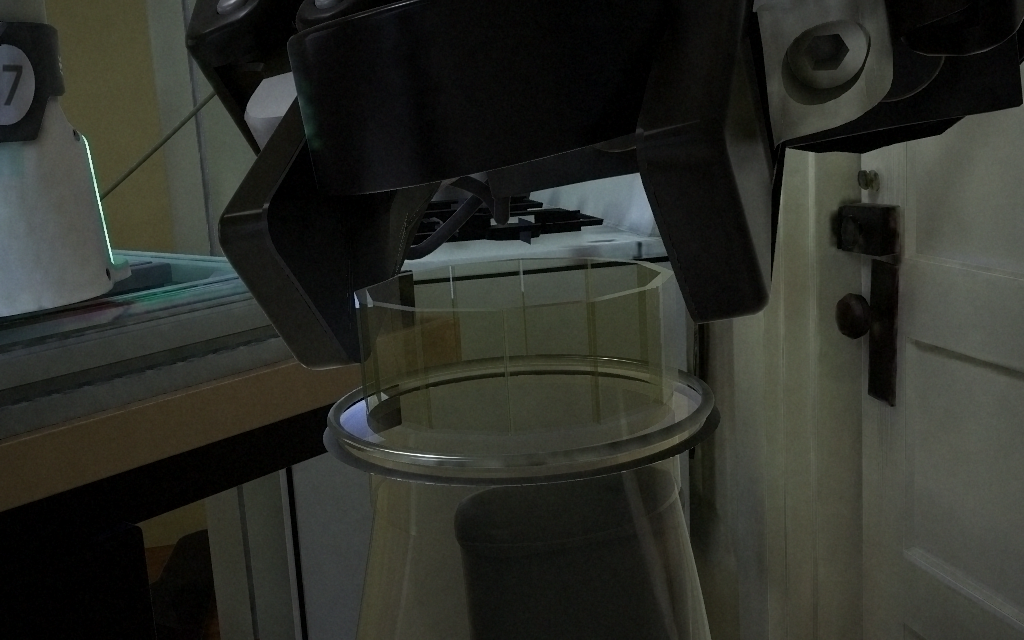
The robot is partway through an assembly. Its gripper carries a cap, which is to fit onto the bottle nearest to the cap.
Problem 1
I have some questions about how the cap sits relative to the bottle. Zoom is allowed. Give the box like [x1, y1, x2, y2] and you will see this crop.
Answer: [130, 0, 680, 550]
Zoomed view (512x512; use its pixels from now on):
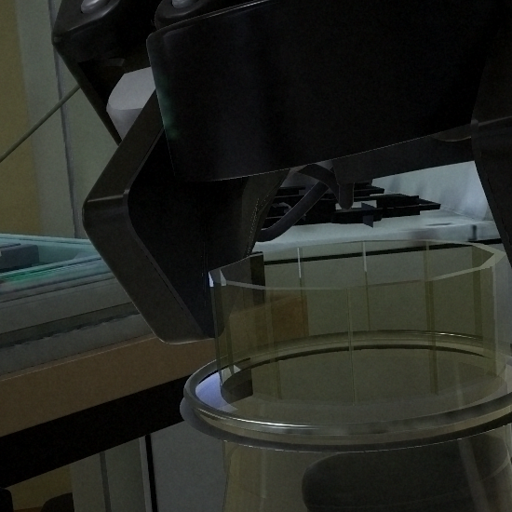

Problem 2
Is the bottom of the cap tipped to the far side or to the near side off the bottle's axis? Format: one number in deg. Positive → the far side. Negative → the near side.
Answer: 3

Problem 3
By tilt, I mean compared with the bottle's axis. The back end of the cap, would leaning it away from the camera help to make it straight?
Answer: Yes

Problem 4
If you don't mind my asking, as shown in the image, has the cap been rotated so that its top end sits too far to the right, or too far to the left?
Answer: Its top end sits 10° too far to the left.

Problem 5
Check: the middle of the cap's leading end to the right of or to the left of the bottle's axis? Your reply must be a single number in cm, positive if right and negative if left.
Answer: 0.03
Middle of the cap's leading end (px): (351, 138)
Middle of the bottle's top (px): (355, 260)
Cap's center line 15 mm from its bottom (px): (319, 5)
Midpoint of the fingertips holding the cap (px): (319, 271)
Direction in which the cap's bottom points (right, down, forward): [0.23, 0.94, 0.24]
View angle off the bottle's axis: 81°
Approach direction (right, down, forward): [0.06, 0.98, 0.19]
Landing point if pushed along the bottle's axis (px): (358, 260)
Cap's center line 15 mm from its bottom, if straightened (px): (343, 2)
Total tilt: 10°
